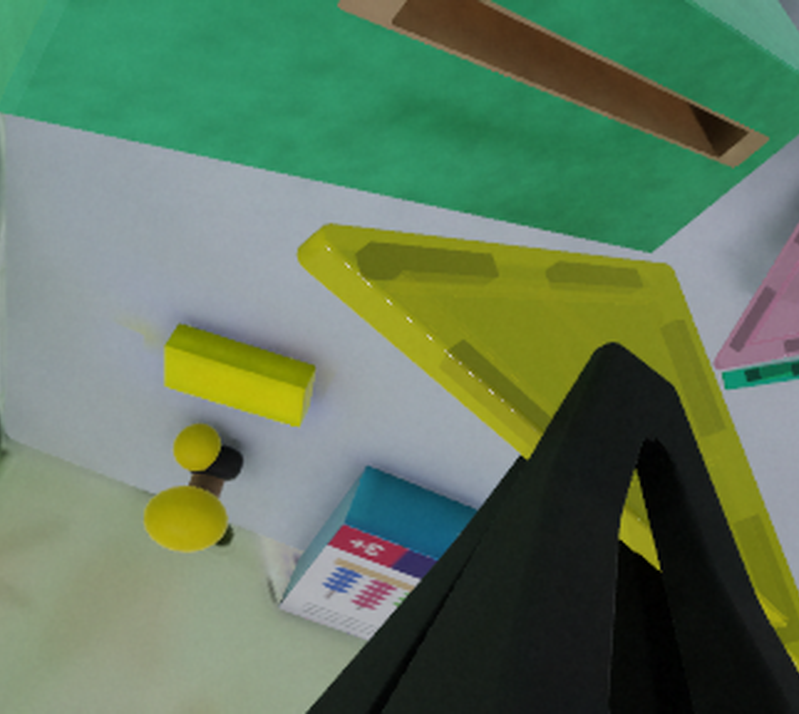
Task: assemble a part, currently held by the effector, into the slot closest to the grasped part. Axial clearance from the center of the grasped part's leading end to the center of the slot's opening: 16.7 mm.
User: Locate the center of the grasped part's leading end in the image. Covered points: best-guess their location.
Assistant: (523, 255)
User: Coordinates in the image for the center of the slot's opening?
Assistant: (608, 89)
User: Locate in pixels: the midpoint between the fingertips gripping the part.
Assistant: (626, 381)
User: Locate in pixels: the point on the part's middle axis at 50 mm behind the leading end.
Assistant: (643, 604)
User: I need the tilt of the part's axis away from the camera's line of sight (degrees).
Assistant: 69.5 deg
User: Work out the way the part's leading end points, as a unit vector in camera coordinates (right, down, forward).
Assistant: [-0.32, -0.92, 0.22]
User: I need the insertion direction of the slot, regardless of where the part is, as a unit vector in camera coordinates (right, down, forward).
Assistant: [-0.38, -0.86, 0.35]
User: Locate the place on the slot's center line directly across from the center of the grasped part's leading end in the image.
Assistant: (656, 181)
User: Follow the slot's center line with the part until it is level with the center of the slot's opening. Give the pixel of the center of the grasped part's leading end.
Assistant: (482, 162)
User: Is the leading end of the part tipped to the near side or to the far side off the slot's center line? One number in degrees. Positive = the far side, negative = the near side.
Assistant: -6.8
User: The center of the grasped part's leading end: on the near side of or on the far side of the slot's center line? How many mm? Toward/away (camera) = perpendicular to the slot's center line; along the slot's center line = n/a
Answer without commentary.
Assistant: far side, 2 mm
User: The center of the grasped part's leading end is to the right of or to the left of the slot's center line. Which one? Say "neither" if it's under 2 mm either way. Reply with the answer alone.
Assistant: left
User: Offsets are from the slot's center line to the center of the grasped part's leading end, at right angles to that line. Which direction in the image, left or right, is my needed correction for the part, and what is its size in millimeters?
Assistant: Right, 21 mm
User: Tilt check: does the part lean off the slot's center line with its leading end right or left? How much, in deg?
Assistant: right, 5.2 deg
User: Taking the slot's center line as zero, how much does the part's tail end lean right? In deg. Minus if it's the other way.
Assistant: -5.2
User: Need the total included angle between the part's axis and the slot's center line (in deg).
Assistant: 8.6 deg
